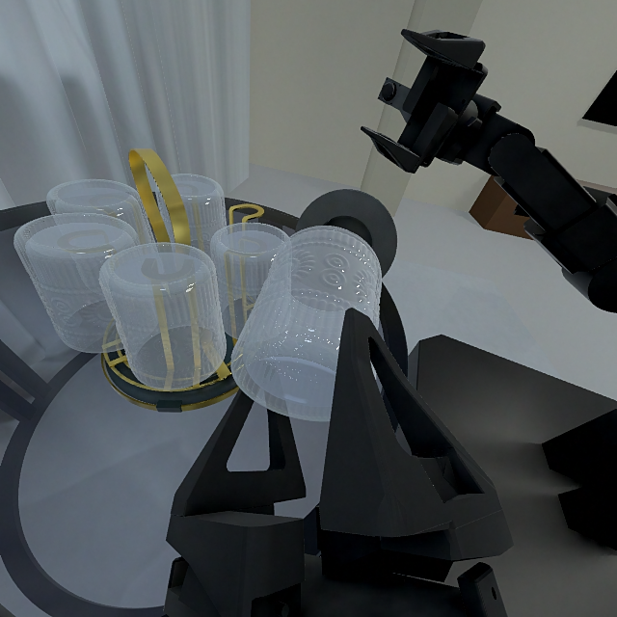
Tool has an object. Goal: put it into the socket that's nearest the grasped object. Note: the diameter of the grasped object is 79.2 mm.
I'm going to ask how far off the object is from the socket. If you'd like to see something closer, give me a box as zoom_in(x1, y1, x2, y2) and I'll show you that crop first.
zoom_in(190, 120, 530, 460)
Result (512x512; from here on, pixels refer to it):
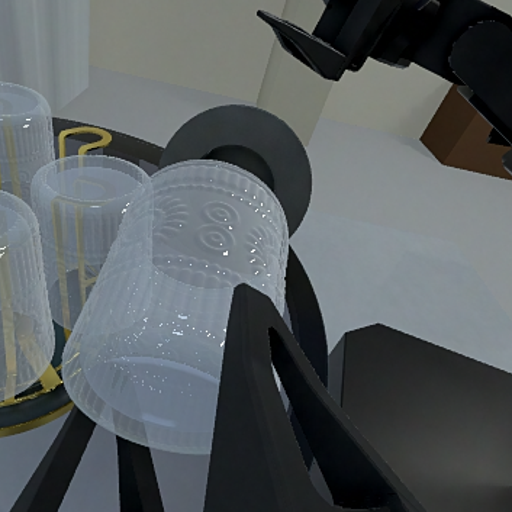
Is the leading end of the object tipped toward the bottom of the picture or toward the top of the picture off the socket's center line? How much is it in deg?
Up, 19.2°
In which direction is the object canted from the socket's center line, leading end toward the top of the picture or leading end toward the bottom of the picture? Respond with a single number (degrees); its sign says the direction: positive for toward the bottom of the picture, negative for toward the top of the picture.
-19.2
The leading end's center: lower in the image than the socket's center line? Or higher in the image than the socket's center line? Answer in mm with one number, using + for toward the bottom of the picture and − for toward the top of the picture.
-11.7
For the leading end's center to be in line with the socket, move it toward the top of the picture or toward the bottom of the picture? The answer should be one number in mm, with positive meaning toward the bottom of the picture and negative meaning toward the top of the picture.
+11.7
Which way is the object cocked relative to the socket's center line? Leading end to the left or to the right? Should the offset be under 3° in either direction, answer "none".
none
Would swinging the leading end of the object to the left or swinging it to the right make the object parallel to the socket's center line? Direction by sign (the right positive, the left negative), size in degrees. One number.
+2.2
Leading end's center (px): (205, 233)
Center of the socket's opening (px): (230, 190)
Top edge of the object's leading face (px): (203, 158)
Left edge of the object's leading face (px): (130, 230)
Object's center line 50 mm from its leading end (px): (187, 305)
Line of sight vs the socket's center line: 11.8°
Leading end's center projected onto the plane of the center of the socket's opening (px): (242, 178)
